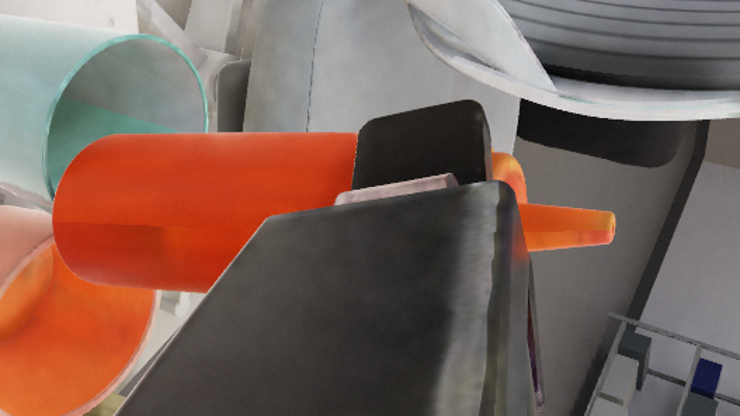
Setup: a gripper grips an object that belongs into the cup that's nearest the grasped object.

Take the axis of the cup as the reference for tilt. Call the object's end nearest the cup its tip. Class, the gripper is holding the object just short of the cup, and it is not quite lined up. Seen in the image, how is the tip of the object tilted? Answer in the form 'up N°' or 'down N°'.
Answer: down 9°
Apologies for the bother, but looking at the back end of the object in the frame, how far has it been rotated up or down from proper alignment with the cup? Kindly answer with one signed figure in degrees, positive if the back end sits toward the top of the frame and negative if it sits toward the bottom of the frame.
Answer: +9°
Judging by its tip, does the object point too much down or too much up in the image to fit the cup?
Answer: down
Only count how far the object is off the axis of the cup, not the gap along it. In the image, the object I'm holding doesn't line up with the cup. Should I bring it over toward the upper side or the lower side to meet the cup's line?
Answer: upper
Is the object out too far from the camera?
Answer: No
